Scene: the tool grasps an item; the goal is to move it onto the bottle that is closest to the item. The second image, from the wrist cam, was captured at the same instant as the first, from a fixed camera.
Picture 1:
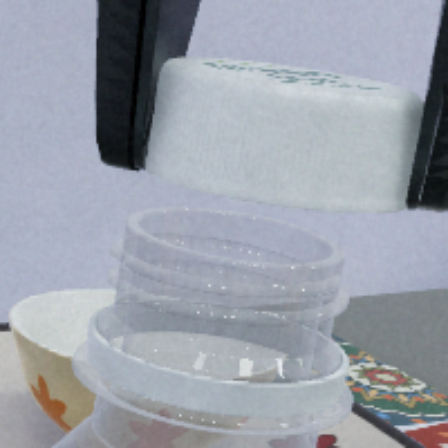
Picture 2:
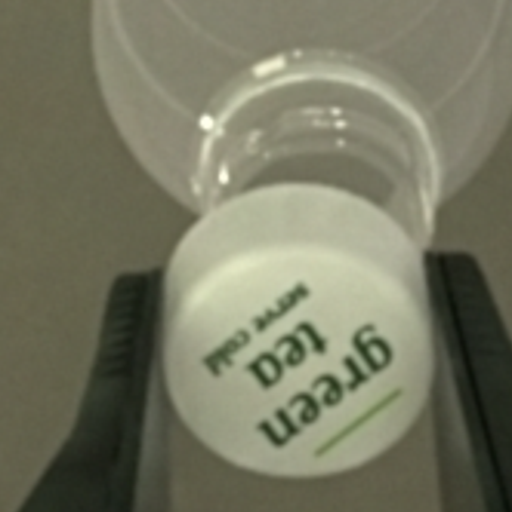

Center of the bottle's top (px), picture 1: (236, 234)
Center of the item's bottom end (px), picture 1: (276, 185)
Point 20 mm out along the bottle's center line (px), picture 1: (264, 56)
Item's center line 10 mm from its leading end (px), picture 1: (290, 97)
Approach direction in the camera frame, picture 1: [-0.14, 0.95, 0.28]
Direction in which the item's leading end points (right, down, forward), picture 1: [-0.13, 0.96, 0.23]
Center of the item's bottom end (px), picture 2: (295, 299)
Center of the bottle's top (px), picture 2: (320, 235)
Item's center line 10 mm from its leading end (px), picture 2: (299, 353)
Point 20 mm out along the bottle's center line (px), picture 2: (326, 333)
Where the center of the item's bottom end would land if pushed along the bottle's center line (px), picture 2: (295, 274)
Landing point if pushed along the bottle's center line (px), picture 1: (269, 230)
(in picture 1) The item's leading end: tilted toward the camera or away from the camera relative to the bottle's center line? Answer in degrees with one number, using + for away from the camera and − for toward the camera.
-3
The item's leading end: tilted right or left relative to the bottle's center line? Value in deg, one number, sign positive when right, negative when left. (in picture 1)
+1
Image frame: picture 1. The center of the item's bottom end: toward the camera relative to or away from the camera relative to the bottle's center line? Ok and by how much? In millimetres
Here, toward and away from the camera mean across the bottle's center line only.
Away, 4.7 mm
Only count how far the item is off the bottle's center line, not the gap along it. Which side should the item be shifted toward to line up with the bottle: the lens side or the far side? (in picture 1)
the lens side
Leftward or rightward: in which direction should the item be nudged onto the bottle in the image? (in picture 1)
Leftward
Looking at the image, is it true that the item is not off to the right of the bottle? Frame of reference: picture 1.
No
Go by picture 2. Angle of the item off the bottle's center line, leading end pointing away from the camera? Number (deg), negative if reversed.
-3
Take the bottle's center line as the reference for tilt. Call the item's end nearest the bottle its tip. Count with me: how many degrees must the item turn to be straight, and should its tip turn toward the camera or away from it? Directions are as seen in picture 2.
3 degrees, away from the camera.
